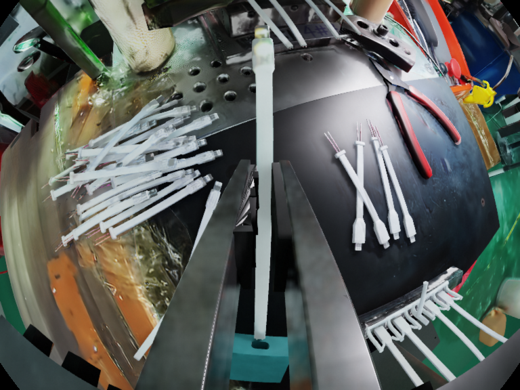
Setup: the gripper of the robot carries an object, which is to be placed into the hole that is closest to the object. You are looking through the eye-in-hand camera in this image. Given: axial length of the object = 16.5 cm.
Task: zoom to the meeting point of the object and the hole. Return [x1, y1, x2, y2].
[200, 290, 300, 390]
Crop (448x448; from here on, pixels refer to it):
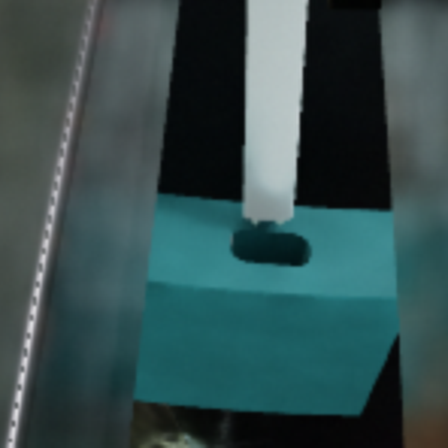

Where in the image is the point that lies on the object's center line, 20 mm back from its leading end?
[268, 129]

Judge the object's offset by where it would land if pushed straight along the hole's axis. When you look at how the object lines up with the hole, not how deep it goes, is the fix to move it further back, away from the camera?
No

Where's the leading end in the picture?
[267, 223]

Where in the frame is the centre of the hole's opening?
[270, 247]

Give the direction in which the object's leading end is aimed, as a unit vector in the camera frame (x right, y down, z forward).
[0.00, 0.97, 0.23]

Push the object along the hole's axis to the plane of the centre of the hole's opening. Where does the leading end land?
[267, 226]

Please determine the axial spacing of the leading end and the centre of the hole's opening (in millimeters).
0.7 mm

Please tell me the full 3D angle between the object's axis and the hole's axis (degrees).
6.8°
